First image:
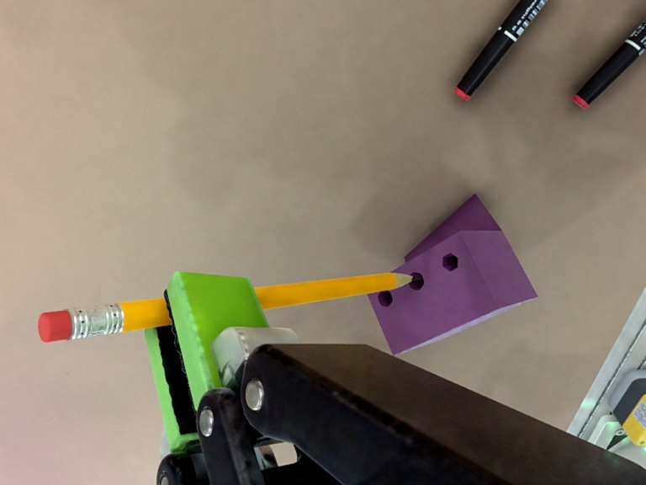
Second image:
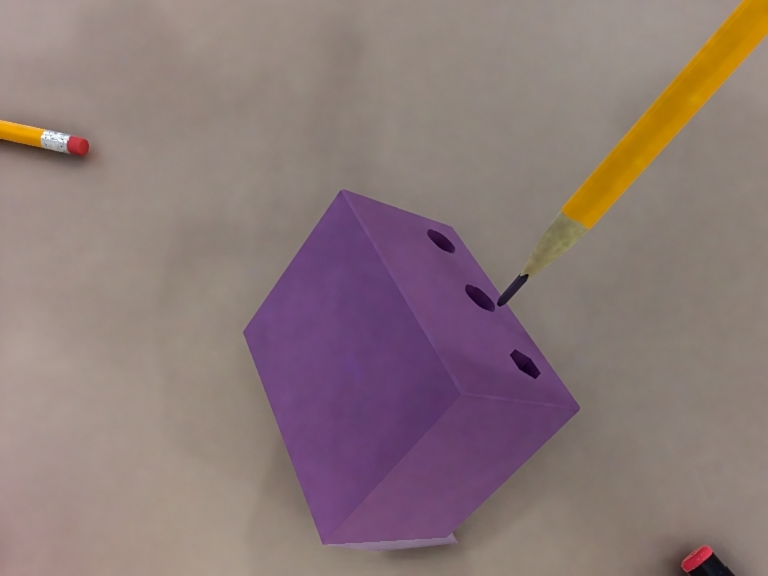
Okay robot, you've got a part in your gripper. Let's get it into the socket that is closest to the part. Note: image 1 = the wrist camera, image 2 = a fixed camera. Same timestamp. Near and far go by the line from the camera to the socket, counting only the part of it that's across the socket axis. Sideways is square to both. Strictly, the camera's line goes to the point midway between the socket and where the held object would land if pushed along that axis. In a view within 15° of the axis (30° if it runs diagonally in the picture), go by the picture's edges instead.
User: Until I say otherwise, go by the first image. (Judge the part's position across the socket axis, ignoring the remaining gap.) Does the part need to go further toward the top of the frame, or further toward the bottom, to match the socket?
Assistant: Further toward the bottom
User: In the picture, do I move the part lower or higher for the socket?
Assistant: Move it lower in the picture.
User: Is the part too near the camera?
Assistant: Yes
